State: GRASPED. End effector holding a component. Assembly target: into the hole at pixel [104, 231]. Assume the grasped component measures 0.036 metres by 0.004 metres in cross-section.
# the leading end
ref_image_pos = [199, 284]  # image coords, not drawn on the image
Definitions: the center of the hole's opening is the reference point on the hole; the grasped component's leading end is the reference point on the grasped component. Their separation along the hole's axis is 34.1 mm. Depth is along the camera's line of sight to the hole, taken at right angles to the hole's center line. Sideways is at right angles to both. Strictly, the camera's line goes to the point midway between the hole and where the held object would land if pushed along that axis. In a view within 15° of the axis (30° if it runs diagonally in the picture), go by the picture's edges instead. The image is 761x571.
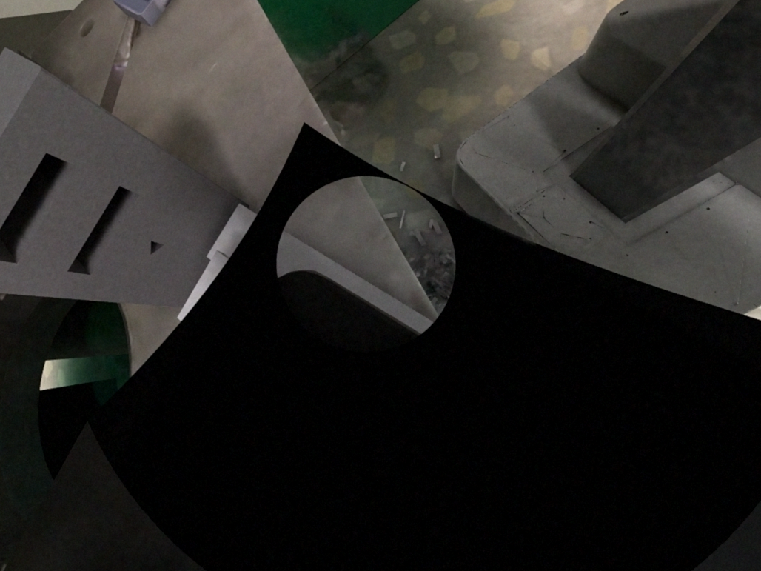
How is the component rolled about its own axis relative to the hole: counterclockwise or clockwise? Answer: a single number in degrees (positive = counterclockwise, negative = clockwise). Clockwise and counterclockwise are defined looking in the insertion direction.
2
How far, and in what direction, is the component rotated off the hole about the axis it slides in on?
2 degrees counterclockwise
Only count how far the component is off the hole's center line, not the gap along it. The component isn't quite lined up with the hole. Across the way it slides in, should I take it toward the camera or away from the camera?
toward
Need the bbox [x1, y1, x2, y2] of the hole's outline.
[67, 185, 139, 275]
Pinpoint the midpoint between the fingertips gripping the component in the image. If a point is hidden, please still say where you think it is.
[358, 407]
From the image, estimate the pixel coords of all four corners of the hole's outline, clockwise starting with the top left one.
[119, 185], [139, 194], [90, 275], [67, 271]
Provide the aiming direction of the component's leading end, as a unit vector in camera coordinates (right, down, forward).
[-0.77, -0.49, 0.42]
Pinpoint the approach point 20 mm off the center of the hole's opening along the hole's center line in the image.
[127, 254]
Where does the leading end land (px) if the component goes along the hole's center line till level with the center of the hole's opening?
[159, 249]
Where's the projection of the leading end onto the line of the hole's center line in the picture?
[146, 272]
